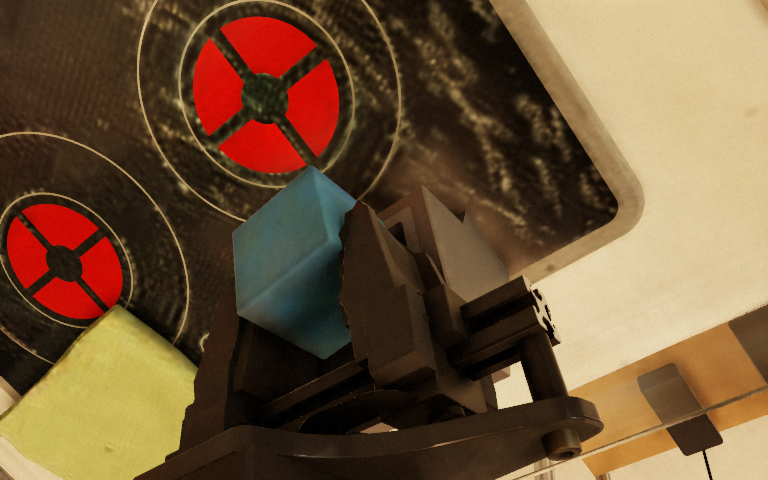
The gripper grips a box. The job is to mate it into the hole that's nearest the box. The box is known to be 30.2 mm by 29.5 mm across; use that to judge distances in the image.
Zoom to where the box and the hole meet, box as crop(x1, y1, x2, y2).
crop(220, 180, 460, 420)
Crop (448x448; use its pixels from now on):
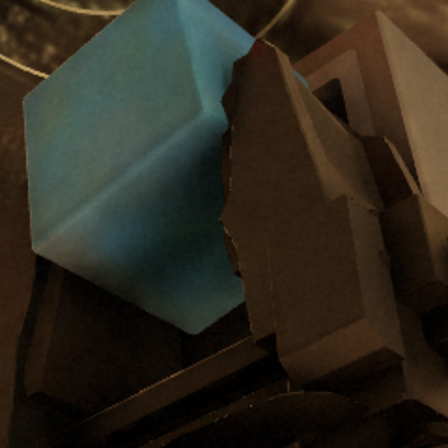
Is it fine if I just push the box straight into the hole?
No. Roll the box 8° clockwise, as seen from its back end. Then slide it straight in.
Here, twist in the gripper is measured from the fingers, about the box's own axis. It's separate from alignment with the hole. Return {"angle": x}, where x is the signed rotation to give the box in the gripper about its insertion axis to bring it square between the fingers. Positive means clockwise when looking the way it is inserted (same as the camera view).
{"angle": 9}
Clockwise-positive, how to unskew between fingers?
+9°
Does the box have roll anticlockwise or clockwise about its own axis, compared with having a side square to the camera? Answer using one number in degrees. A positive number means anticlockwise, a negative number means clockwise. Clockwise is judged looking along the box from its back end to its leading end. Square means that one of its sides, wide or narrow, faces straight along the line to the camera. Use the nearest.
-29
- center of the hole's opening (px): (266, 207)
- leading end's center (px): (254, 204)
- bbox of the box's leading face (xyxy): [165, 79, 362, 340]
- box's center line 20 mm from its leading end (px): (159, 141)
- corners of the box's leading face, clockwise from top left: (165, 191), (309, 79), (362, 220), (195, 340)
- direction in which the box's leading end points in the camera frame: [0.61, 0.48, 0.63]
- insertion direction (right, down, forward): [0.60, 0.48, 0.64]
